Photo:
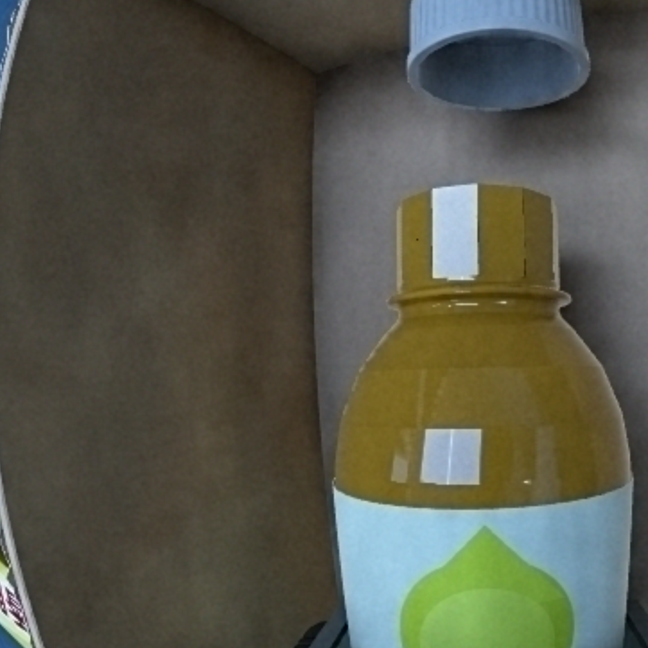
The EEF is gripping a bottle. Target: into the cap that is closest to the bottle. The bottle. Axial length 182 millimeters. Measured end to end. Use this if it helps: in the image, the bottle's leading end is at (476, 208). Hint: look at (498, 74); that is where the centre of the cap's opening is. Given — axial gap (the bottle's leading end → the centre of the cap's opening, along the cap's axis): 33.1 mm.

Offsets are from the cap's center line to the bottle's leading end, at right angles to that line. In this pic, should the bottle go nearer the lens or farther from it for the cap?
Nearer
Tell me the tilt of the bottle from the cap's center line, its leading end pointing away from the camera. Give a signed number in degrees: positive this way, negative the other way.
0.6
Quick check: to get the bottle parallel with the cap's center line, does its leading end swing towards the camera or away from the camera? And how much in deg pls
0.6° towards
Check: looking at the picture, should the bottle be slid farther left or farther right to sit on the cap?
Farther right
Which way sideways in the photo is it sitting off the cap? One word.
left
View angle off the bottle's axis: 73.8°
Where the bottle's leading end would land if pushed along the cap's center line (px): (472, 81)
